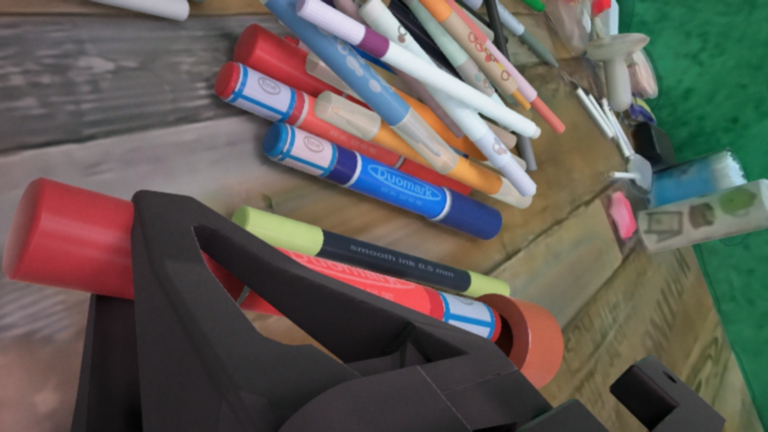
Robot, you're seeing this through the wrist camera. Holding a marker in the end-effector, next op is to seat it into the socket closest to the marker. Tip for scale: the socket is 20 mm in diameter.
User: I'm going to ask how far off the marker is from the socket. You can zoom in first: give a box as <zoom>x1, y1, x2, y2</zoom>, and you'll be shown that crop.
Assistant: <zoom>400, 270, 540, 410</zoom>
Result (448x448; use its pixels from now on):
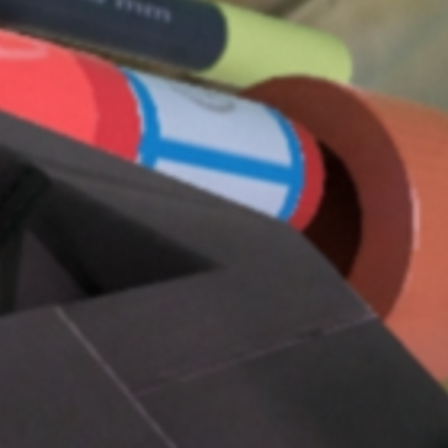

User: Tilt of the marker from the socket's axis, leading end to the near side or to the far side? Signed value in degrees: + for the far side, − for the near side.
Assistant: 0

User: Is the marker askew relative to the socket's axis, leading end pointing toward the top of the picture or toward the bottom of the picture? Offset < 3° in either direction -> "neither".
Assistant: neither
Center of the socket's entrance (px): [284, 223]
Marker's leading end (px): [276, 180]
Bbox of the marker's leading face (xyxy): [225, 118, 329, 244]
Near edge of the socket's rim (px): [361, 238]
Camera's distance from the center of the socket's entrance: 21.0 cm
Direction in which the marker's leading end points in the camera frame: [0.71, 0.25, 0.65]
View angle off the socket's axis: 36°
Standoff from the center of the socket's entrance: 3 mm
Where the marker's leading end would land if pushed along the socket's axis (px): [291, 183]
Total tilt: 1°
